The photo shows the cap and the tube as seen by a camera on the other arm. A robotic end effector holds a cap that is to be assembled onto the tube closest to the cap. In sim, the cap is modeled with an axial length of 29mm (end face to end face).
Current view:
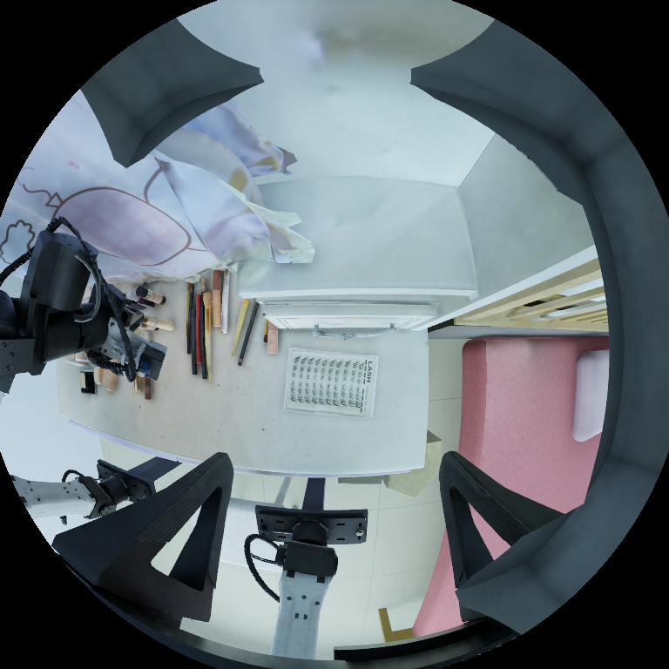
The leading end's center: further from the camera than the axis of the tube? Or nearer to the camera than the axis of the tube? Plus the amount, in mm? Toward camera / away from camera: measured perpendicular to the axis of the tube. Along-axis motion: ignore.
Can't tell exactly from this view: probably between 2.0 mm nearer and 10.0 mm further. I'd look again from closer, or from another side.
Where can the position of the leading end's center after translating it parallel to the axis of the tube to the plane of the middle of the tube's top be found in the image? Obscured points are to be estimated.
[143, 318]
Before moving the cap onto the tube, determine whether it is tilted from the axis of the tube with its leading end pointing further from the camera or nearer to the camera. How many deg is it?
Hard to tell from this view: probably between 39° nearer and 5° nearer. I'd look again from closer, or from another side.
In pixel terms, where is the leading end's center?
[141, 318]
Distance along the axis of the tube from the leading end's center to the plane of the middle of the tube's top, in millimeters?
Hard to tell at this size: probably 0 to 29 mm. A closer look would settle it.
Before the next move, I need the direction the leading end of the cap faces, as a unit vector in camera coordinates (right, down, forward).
[0.19, 0.07, 0.98]
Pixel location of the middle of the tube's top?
[145, 319]
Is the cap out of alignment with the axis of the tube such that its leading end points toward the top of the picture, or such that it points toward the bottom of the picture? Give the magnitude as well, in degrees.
Hard to tell from this view: somewhere between 15° up and 19° down. I'd look again from closer, or from another side.
